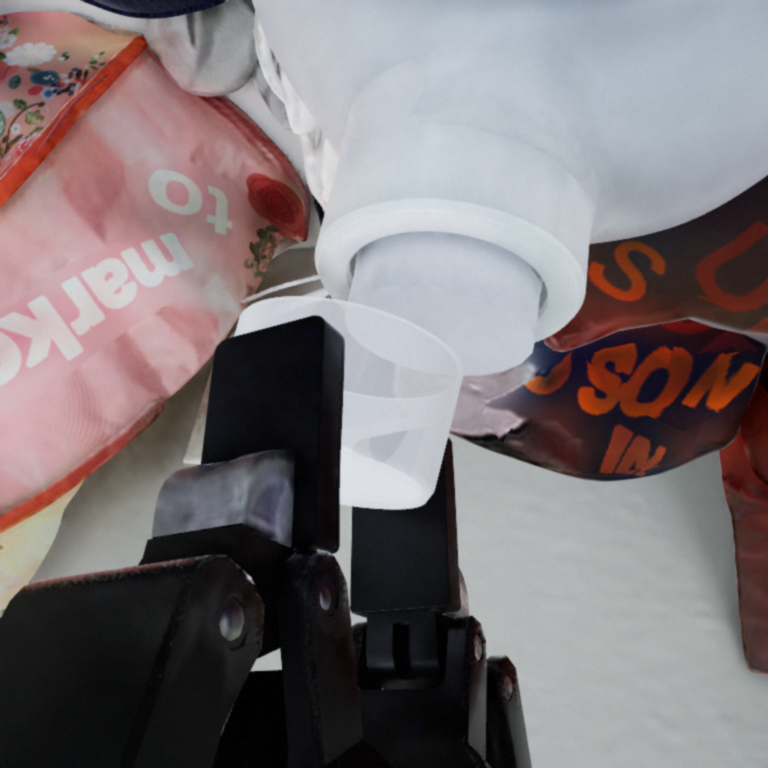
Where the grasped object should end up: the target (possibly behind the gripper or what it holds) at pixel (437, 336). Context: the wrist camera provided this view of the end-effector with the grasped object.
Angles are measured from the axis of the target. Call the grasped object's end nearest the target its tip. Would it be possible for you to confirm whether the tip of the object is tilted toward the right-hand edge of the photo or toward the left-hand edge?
It is tilted toward the right-hand edge.
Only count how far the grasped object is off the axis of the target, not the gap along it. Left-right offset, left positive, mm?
17 mm
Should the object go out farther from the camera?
Yes
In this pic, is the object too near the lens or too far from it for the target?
Too near
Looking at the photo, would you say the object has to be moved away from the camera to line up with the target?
Yes
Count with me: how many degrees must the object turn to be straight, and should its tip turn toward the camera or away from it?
1.6 degrees, away from the camera.
